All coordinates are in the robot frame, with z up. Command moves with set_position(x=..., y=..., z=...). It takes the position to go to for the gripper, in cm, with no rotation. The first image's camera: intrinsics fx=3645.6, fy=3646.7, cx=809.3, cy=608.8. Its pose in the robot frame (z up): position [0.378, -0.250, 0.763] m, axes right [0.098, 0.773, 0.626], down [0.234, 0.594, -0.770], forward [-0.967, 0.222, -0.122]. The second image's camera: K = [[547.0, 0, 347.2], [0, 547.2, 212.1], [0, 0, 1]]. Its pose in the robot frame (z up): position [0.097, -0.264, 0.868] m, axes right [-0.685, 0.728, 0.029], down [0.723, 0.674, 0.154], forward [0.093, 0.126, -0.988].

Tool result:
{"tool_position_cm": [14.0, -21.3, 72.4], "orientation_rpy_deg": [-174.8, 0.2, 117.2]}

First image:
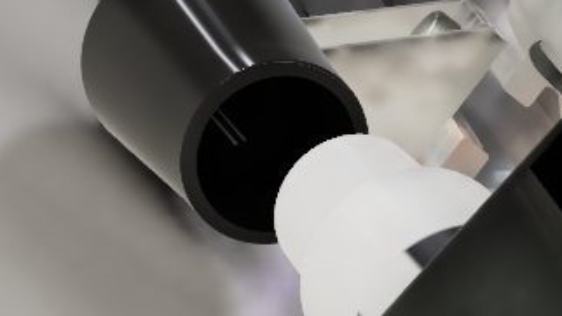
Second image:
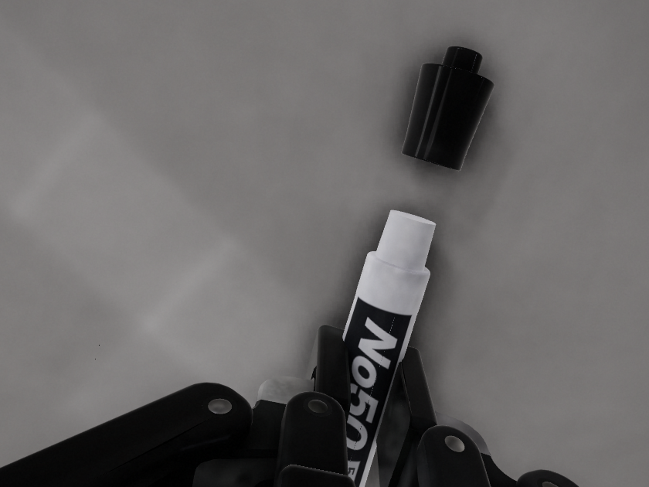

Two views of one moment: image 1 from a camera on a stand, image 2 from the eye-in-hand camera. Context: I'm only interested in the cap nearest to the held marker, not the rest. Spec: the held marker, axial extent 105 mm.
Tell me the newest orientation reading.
[-174.8, 0.2, 117.2]
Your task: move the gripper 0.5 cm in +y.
set_position(x=14.0, y=-20.8, z=72.4)
